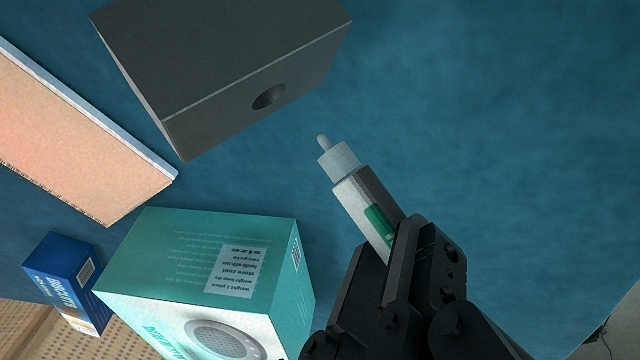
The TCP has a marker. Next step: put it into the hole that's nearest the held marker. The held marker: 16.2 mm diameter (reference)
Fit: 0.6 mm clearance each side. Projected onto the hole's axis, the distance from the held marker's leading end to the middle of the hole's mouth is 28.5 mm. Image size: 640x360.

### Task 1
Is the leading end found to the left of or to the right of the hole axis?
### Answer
Right
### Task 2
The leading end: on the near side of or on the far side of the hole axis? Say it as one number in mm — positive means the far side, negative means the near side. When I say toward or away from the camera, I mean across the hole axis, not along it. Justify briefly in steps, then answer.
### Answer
Leading end at (318, 134), hole at (269, 97)
Gap along the axis ≈ 28.5 mm
Pushed straight in, it lands at (274, 73)
Its miss has a component of 15.9 px to the near side
Scale that way ≈ 0.9 px/mm
Offset = 15.9 / 0.9 = 17.7 mm
Final answer: -17.7
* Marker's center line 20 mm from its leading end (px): (350, 178)
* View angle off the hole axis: 71 deg
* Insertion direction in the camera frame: [-0.58, -0.81, 0.06]
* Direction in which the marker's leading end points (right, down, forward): [-0.58, -0.81, 0.07]
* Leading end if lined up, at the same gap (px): (308, 151)
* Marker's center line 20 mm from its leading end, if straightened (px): (350, 178)
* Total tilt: 1 deg
